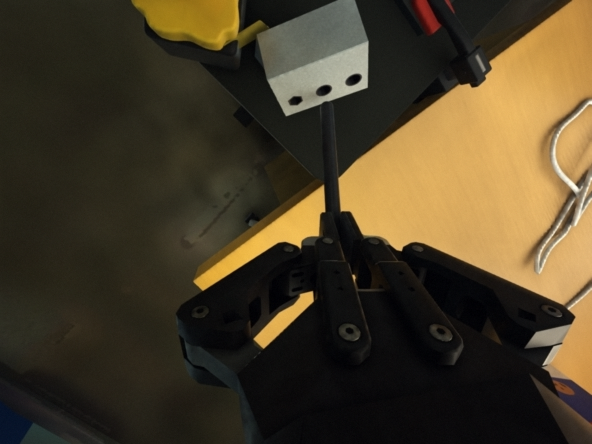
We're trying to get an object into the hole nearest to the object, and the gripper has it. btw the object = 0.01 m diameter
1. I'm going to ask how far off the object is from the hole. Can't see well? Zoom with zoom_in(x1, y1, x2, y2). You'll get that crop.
zoom_in(280, 70, 380, 170)
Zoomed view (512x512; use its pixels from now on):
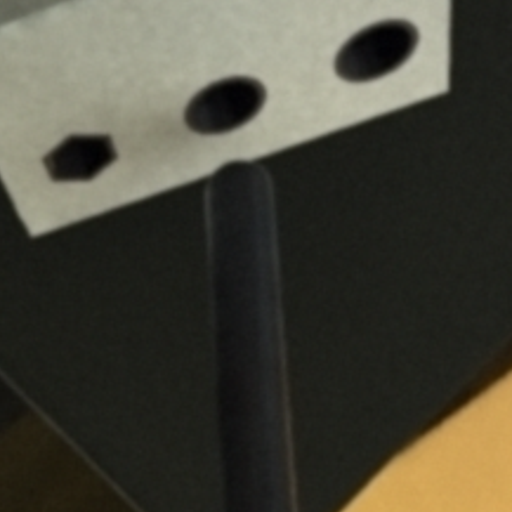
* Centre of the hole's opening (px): [225, 106]
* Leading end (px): [237, 176]
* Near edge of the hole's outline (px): [219, 84]
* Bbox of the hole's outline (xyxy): [191, 81, 259, 130]
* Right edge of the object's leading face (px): [267, 169]
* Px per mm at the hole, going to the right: 6.8
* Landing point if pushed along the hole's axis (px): [221, 116]
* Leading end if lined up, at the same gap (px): [241, 166]
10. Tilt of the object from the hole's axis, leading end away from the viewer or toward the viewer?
Away
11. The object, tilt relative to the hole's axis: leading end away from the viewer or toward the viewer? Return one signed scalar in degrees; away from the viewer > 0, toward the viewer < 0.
13
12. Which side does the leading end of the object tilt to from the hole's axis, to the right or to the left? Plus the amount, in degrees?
Right, 9 degrees
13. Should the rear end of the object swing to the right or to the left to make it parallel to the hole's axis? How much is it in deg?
Right, 9 degrees
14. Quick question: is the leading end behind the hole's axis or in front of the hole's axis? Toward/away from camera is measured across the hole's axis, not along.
Behind
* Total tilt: 16 degrees
